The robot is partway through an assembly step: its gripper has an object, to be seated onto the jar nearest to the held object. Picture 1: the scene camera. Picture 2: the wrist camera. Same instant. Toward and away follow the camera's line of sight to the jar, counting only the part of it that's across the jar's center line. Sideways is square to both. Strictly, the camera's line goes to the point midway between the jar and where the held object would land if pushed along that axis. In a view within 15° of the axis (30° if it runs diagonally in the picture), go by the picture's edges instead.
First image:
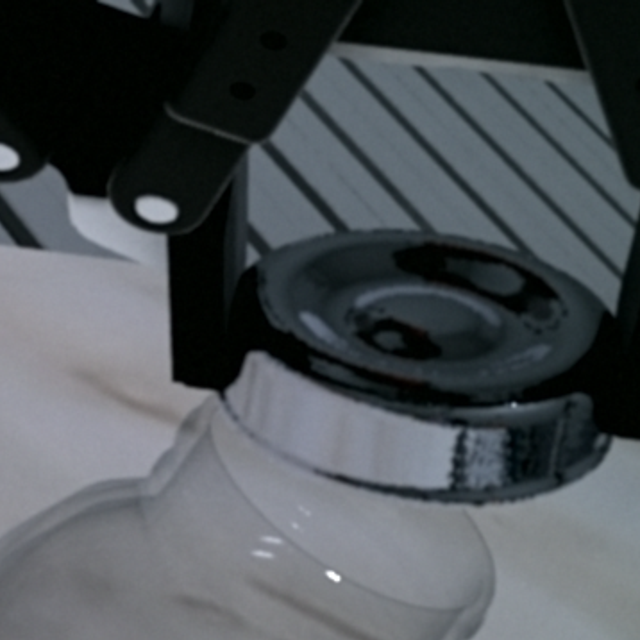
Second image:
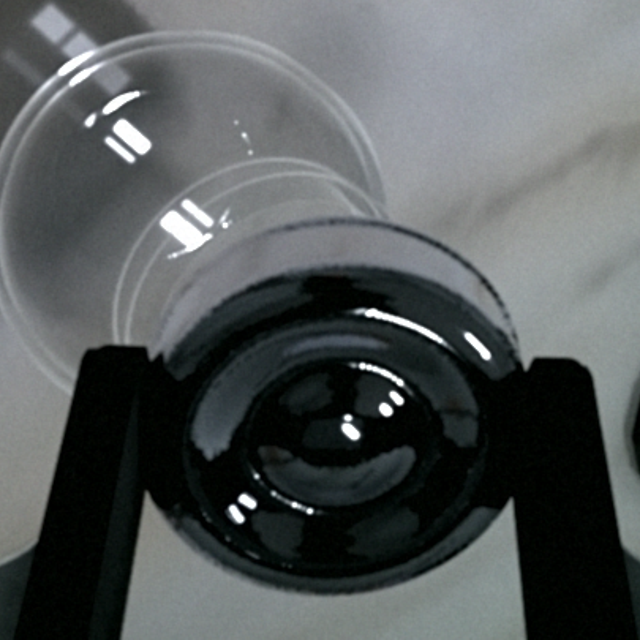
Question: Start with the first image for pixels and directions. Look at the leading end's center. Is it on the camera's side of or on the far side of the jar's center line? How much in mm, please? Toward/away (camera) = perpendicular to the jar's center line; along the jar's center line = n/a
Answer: 0.1 mm to the camera's side

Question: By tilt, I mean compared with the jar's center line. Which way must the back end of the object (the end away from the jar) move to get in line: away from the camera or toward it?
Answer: Away from the camera

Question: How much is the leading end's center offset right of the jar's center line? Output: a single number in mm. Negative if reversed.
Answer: -0.2

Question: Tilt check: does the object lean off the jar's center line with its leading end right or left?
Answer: Right

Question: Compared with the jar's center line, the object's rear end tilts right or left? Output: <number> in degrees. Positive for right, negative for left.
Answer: -24
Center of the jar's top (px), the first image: (352, 495)
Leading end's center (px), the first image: (414, 405)
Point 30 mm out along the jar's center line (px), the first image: (475, 323)
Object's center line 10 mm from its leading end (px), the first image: (423, 338)
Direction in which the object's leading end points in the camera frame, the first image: [-0.09, 0.84, 0.54]
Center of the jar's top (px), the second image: (293, 331)
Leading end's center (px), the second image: (337, 382)
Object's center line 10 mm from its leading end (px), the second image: (338, 427)
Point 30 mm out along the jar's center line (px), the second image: (387, 436)
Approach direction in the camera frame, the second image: [-0.52, -0.27, 0.81]
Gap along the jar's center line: 15.9 mm
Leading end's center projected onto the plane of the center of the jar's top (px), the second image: (292, 331)
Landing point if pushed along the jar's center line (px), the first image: (350, 495)
